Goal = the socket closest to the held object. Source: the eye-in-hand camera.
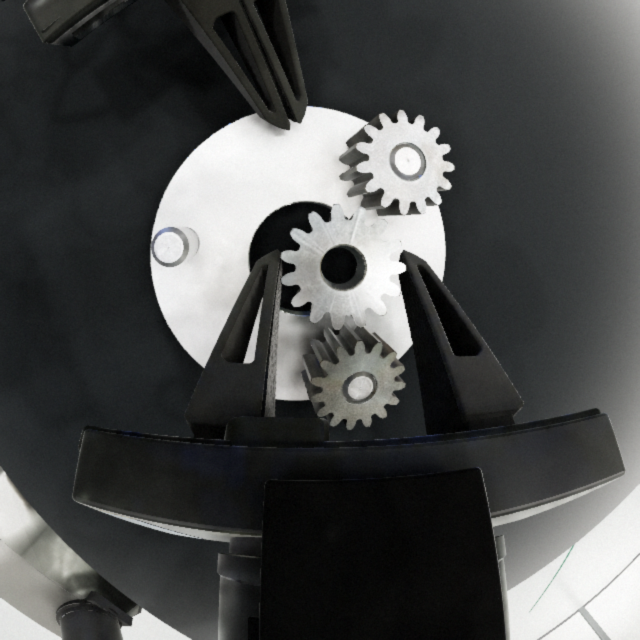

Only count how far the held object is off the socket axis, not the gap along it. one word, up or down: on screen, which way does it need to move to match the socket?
up
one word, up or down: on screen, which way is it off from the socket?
down
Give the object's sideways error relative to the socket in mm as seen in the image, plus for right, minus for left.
+11.3 mm
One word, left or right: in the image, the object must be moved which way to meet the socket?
left
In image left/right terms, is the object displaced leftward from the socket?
No
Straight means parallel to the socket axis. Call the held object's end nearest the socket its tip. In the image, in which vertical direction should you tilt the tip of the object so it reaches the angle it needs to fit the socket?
Up
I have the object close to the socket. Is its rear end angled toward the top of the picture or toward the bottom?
Top
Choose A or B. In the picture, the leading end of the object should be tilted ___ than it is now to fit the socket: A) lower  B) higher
B
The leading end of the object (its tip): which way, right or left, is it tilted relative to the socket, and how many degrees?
Right, 11°
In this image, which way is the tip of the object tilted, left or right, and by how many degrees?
Right, 11 degrees
